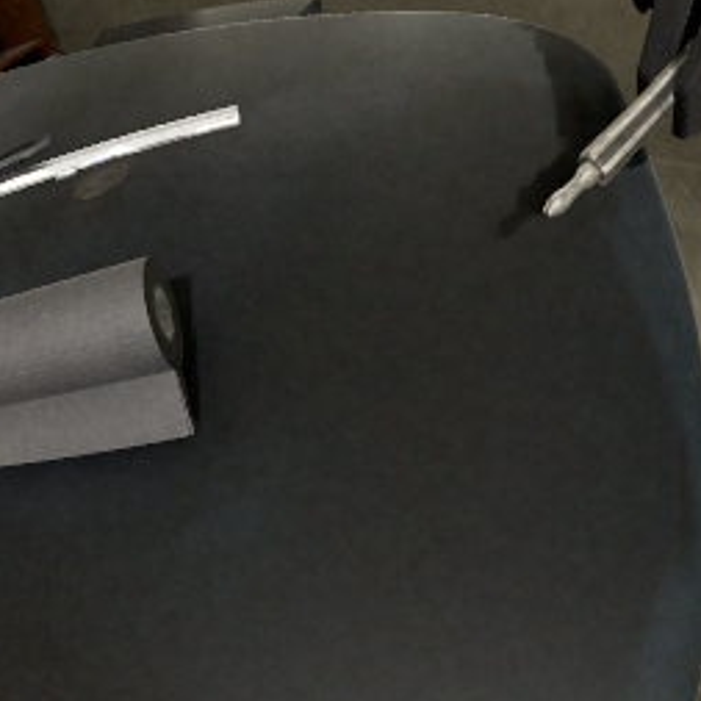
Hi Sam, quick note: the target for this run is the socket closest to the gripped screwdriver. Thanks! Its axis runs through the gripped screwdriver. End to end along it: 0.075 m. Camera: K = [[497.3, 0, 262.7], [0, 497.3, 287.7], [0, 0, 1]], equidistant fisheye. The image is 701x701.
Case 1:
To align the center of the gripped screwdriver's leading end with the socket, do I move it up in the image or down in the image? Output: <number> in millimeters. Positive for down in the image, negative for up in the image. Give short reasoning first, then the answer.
Leading end at (546, 215), socket at (164, 313)
Gap along the axis ≈ 65.1 mm
Pushed straight in, it lands at (159, 312)
Its miss has a component of 2.0 px up in the image
Scale that way ≈ 6.29 px/mm
Offset = 2.0 / 6.29 = 0.3 mm
Answer: 0.3

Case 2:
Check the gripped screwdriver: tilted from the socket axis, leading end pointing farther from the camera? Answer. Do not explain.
No
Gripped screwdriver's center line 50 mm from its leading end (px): (668, 89)
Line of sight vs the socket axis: 75°
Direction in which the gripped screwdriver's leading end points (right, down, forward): [-0.79, 0.61, -0.05]
